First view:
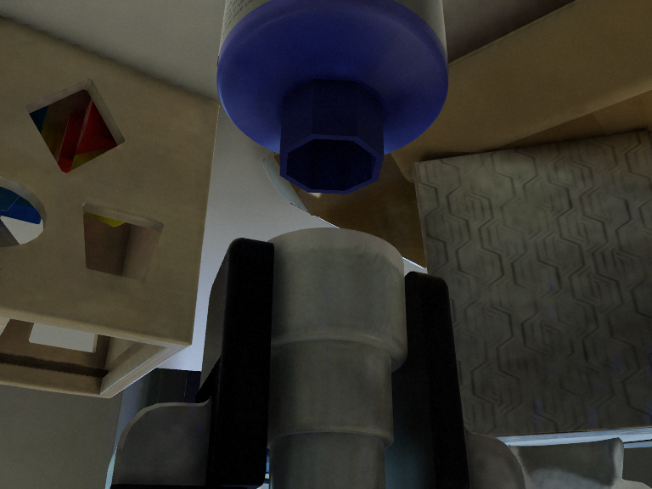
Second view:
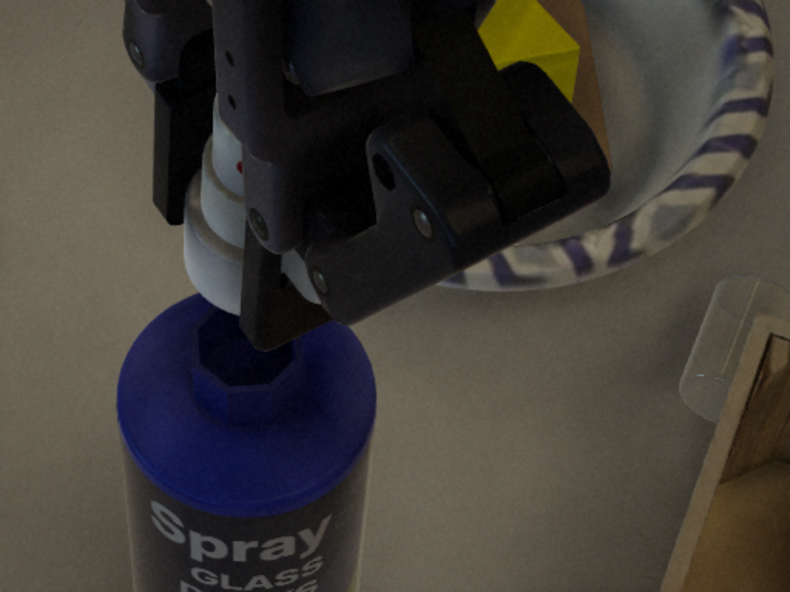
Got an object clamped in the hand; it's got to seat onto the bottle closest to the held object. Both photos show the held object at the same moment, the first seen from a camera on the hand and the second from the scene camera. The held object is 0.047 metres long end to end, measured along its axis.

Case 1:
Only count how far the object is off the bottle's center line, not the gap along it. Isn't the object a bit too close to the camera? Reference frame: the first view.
Yes

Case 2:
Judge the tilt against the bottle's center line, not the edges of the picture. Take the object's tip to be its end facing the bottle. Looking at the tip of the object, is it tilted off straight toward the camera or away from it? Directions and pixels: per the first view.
Away

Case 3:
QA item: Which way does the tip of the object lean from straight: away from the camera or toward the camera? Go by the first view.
The tip leans 3° away from the camera.
